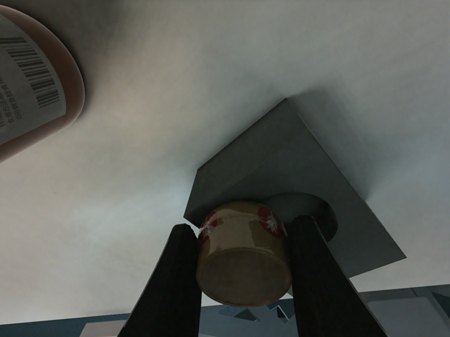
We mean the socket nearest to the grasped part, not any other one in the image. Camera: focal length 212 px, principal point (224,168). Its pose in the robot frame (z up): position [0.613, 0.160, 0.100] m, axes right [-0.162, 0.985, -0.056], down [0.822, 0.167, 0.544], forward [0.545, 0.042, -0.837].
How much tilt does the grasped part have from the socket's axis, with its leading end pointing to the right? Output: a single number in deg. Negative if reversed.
-1
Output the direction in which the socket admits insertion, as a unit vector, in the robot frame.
[0.00, 0.00, -1.00]
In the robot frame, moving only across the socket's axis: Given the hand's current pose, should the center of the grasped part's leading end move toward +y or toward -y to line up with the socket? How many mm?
+y, 18 mm
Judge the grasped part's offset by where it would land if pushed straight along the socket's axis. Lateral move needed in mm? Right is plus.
19 mm
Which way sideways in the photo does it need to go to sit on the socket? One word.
right
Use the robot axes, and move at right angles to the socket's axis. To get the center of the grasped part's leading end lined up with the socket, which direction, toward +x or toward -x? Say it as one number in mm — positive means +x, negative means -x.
-5
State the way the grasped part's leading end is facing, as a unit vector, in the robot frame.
[0.08, 0.02, -1.00]
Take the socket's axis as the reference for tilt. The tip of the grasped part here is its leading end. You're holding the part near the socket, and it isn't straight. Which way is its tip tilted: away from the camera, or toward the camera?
away
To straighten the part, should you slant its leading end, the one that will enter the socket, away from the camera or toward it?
toward
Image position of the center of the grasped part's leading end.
(242,233)
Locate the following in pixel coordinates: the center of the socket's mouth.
(287,229)
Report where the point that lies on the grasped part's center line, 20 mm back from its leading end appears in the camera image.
(243,277)
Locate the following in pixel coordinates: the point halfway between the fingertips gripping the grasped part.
(241,233)
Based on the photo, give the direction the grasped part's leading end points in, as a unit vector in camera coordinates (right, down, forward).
[0.06, -0.48, 0.88]
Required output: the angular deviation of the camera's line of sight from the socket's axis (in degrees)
50°
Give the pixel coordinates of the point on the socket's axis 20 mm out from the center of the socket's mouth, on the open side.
(298,275)
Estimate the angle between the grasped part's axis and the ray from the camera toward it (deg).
46°
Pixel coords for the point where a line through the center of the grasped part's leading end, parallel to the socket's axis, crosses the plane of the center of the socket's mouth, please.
(242,231)
